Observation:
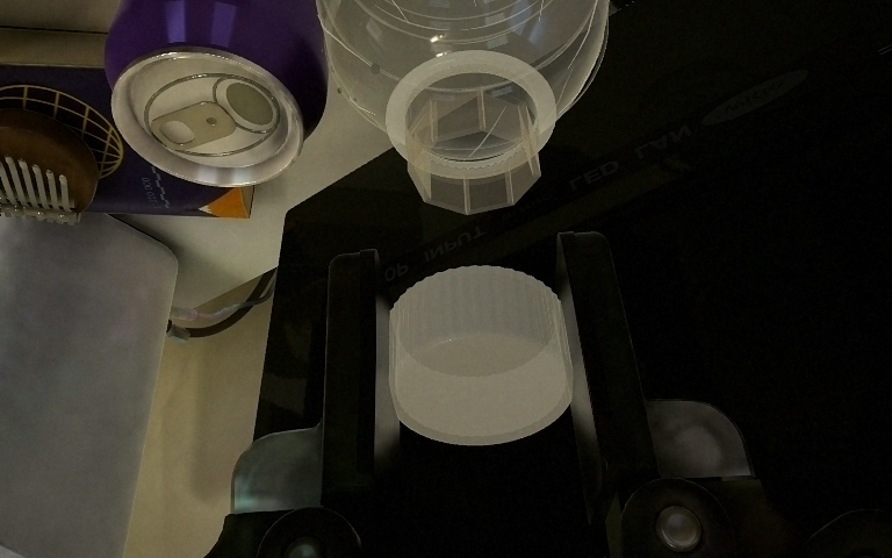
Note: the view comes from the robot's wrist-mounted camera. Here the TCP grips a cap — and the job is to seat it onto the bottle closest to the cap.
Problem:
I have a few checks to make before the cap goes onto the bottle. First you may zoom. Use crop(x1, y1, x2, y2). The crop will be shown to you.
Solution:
crop(200, 0, 690, 490)
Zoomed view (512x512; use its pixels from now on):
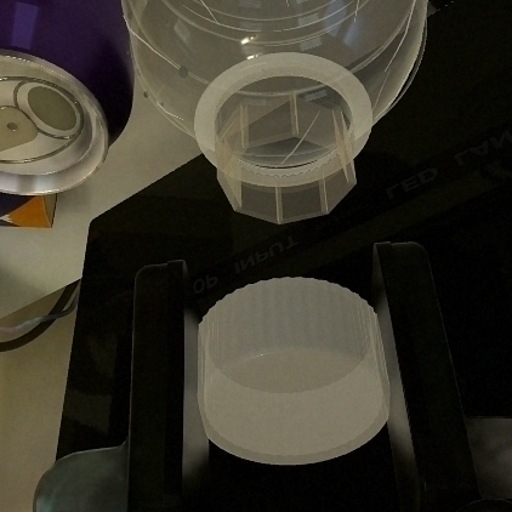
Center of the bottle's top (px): (287, 181)
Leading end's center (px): (288, 343)
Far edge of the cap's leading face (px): (293, 399)
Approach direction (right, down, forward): [-0.03, -0.84, 0.55]
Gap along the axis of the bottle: 29 mm
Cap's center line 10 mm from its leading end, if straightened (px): (292, 402)
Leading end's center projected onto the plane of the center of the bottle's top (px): (280, 200)

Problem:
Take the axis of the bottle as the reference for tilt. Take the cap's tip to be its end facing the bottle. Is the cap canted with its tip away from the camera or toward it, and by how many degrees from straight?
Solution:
Tip away from the camera, 11.8°

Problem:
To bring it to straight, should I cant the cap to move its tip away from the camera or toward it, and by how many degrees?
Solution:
Tip toward the camera, 11.8°

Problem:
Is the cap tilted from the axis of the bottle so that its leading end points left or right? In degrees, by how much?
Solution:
Left, 0.5 degrees

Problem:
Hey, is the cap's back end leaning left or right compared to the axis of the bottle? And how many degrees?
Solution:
Right, 0.5 degrees

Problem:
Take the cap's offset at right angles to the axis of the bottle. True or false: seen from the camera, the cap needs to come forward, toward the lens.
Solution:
True

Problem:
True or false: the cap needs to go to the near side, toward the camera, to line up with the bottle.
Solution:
True
